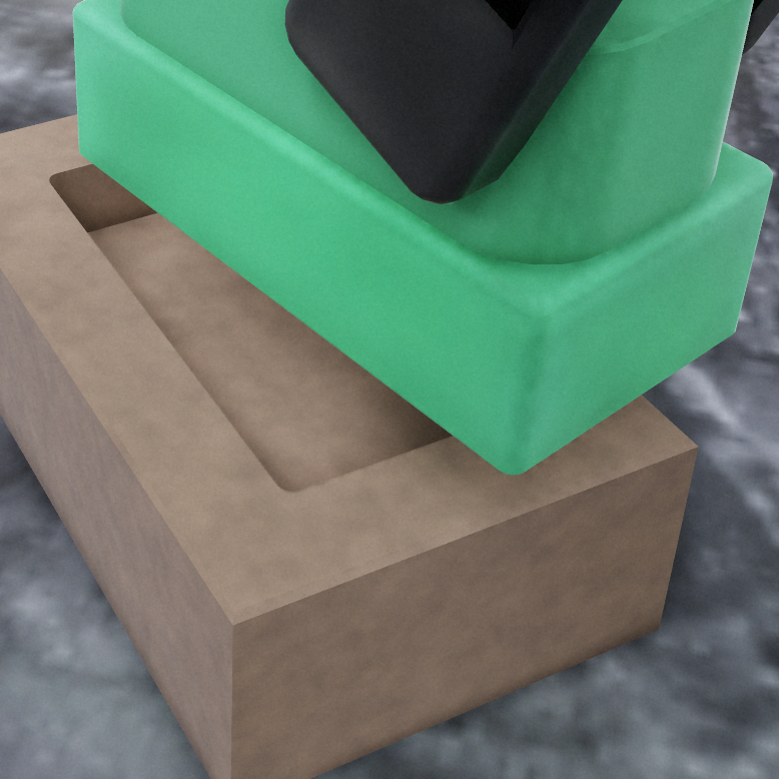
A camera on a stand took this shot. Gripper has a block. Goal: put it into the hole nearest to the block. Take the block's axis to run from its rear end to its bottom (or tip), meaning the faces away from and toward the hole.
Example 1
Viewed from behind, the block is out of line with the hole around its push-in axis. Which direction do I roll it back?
Clockwise
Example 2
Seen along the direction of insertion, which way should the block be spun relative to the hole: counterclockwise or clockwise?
It should be spun clockwise.
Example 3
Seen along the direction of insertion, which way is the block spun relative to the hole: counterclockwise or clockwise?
It's spun counterclockwise.
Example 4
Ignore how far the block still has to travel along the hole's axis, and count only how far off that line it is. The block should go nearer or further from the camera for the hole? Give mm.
Further, 18 mm.
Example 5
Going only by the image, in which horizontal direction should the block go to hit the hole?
Leftward
